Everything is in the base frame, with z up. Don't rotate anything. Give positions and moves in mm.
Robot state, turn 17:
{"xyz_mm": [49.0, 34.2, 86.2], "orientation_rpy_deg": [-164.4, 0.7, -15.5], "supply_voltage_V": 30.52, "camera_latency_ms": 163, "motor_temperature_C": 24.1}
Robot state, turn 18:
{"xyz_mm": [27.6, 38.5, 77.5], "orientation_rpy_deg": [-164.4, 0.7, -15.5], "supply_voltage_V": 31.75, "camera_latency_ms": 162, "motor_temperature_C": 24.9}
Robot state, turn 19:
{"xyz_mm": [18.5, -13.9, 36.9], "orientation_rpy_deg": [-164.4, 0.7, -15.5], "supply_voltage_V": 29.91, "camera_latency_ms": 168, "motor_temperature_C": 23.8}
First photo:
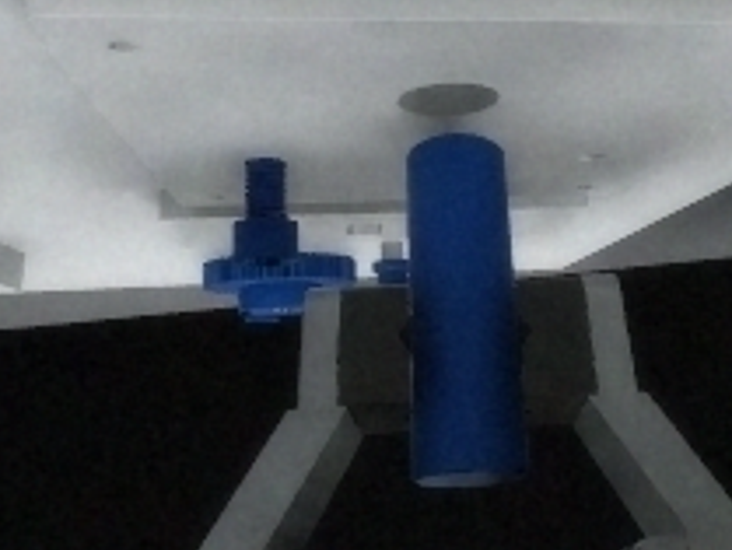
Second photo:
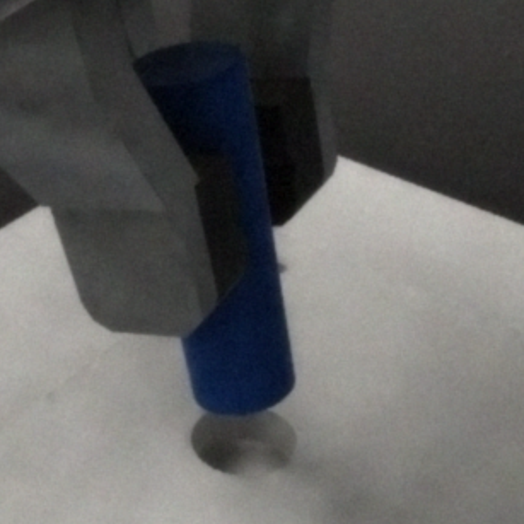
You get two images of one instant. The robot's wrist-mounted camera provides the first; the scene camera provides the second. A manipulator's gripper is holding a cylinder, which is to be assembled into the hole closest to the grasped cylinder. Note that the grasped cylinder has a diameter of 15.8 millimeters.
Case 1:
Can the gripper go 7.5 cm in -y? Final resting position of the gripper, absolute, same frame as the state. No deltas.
[18.5, -88.9, 36.9]
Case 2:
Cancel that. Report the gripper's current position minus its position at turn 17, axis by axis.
[-30.5, -48.1, -49.3]
